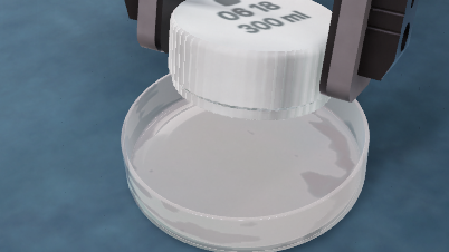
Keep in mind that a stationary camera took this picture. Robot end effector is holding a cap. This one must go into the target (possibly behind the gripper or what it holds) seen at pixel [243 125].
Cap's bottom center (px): (251, 81)
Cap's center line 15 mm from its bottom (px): (256, 24)
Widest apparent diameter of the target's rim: 241 px
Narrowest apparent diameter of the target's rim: 159 px
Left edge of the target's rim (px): (125, 128)
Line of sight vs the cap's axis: 64°
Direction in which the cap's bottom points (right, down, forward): [-0.04, 0.91, 0.42]
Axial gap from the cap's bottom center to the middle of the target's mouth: 8.6 mm
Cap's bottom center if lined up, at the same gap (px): (242, 98)
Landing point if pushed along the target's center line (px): (252, 108)

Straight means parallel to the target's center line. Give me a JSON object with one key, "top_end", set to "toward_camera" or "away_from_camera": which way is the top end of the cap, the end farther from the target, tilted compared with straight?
{"top_end": "away_from_camera"}

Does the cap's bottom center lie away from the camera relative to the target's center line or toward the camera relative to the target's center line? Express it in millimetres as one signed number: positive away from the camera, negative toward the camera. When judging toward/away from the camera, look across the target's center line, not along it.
6.3

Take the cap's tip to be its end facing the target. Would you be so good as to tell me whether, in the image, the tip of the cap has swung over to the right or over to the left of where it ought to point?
It has swung 6° over to the left.

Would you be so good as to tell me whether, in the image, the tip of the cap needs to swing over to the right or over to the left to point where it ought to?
It needs to swing 6° over to the right.

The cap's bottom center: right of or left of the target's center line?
Right

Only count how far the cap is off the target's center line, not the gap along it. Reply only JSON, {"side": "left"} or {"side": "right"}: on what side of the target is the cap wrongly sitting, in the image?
{"side": "right"}
